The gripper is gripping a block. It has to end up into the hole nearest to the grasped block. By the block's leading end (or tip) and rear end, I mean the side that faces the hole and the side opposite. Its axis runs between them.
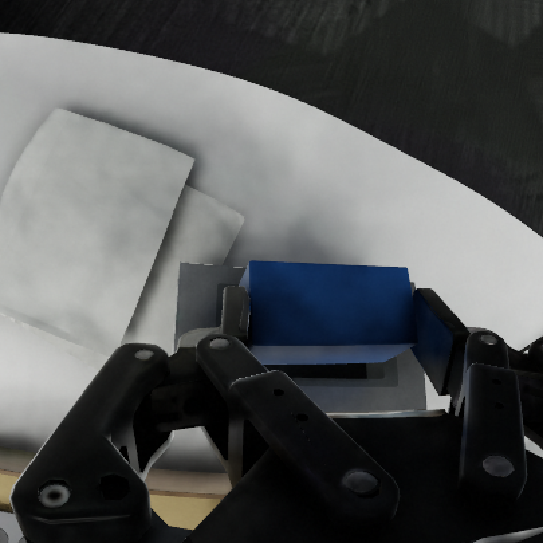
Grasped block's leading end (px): [311, 328]
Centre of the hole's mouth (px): [310, 337]
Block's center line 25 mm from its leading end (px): [334, 307]
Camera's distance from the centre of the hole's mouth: 19.2 cm
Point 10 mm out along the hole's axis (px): [318, 330]
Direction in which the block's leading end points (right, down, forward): [-0.18, 0.43, 0.88]
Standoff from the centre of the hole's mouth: 7.1 mm
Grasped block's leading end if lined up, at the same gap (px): [316, 332]
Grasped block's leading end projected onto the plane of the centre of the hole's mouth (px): [306, 333]
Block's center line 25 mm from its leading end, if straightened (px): [334, 307]

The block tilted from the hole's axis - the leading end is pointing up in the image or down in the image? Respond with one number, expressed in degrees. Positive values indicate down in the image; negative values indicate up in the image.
0

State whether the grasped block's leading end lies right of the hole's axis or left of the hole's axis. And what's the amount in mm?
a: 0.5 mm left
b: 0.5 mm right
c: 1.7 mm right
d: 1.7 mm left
d

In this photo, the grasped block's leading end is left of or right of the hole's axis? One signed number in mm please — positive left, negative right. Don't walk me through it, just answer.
1.7

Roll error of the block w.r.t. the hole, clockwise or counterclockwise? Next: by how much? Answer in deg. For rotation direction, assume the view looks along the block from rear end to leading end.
Counterclockwise, 3°

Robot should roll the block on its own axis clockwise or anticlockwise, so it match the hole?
clockwise
